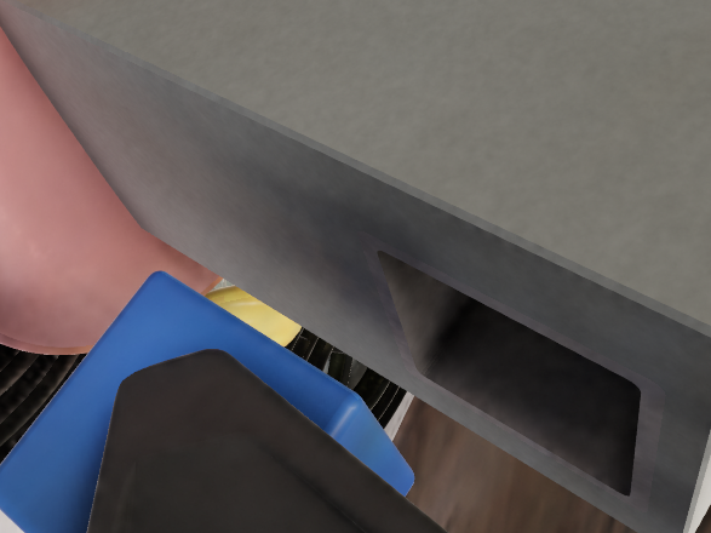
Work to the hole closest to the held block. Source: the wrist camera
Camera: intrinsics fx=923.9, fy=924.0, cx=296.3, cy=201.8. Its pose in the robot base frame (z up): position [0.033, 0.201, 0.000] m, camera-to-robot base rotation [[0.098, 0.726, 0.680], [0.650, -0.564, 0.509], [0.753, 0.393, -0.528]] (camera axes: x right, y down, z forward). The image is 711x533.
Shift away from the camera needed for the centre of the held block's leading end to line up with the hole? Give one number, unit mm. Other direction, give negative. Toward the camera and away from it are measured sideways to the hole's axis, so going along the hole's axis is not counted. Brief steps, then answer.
Leading end at (293, 374), hole at (507, 378)
Gap along the axis ≈ 15.8 mm
Pushed straight in, it lands at (373, 272)
Its miss has a component of 5.7 px nearer to the camera
Scale that way ≈ 2.73 px/mm
Offset = 5.7 / 2.73 = 2.1 mm
=> 2.1
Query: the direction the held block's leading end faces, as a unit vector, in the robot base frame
[-0.32, 0.95, 0.00]
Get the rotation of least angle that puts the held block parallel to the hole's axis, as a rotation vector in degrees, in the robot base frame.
[0, 0, -5]
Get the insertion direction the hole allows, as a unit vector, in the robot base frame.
[-0.24, 0.97, 0.00]
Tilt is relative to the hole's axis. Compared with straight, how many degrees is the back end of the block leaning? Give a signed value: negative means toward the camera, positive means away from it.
+5°
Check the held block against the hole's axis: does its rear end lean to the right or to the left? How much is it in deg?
2° right
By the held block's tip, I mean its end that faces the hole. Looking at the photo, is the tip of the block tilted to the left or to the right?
To the left.
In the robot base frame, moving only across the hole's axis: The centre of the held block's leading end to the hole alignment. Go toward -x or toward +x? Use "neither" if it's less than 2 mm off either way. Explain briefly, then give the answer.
Move to the right ≈ 20.1 mm, along [0.36, 0.09, 0.93]
Move further from the camera ≈ 2.1 mm, along [0.90, 0.22, -0.37]
x: 20.1 × 0.36 + 2.1 × 0.9 = 9.1 mm
=> +x
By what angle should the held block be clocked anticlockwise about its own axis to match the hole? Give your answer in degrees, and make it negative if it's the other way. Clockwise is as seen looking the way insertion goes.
1
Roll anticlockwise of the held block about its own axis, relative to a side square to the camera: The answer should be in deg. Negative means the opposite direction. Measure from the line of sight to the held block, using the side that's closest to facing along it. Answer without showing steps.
26
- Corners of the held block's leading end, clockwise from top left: (154, 261), (364, 394), (420, 477), (245, 360)
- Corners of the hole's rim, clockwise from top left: (375, 246), (641, 386), (629, 498), (417, 372)
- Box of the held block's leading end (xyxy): [154, 261, 420, 477]
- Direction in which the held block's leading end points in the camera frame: [0.58, -0.77, 0.27]
